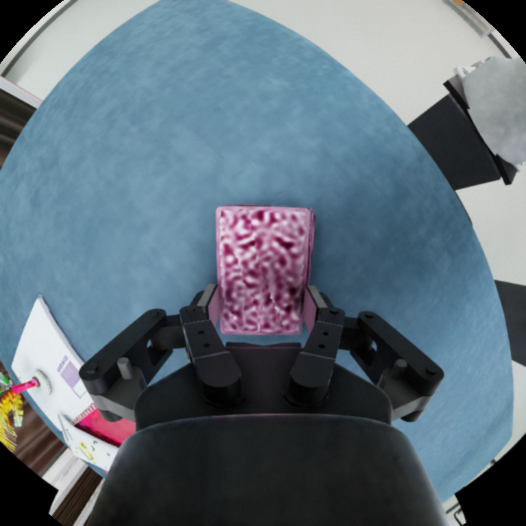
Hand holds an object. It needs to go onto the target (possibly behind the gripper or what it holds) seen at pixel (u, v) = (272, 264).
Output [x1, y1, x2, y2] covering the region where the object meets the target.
[110, 160, 370, 420]
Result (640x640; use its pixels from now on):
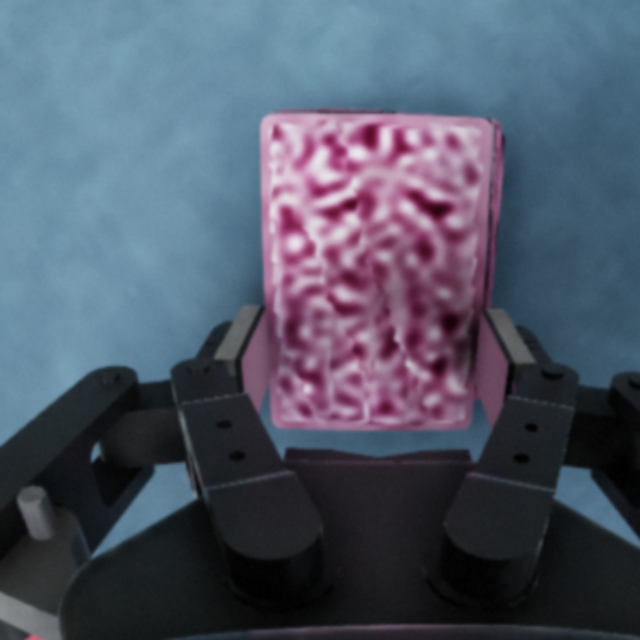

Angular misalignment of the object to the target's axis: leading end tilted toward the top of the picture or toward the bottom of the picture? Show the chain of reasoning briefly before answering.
Leading end at (377, 277)
10 mm back along its center line: (378, 288)
If it were straight, that would be at (378, 282)
The difference has a component of 6.3 px toward the bottom of the picture
At about 3.82 px/mm, that's 6.3 / 3.82 = 1.6 mm
Its rear end leans asin(1.6 / 10) = 9° that way, so its leading end points toward the top of the picture
Answer: up

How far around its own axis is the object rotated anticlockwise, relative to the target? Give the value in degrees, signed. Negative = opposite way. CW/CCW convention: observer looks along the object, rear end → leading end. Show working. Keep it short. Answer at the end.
Across its leading end, its midline runs from (270, 273) to (483, 281)
Matched to the target, that would run from (270, 271) to (483, 282)
So it's rolled about 1° anticlockwise
Answer: 1

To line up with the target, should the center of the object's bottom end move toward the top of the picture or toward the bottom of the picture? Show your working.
Leading end at (377, 277), target at (399, 258)
Gap along the axis ≈ 17.6 mm
Pushed straight on, it lands at (377, 270)
Its miss has a component of 12.2 px toward the bottom of the picture
Scale that way ≈ 3.24 px/mm
Offset = 12.2 / 3.24 = 3.8 mm
Answer: up
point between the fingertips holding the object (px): (373, 342)
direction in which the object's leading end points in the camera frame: [-0.02, -0.24, 0.97]
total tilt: 9 degrees
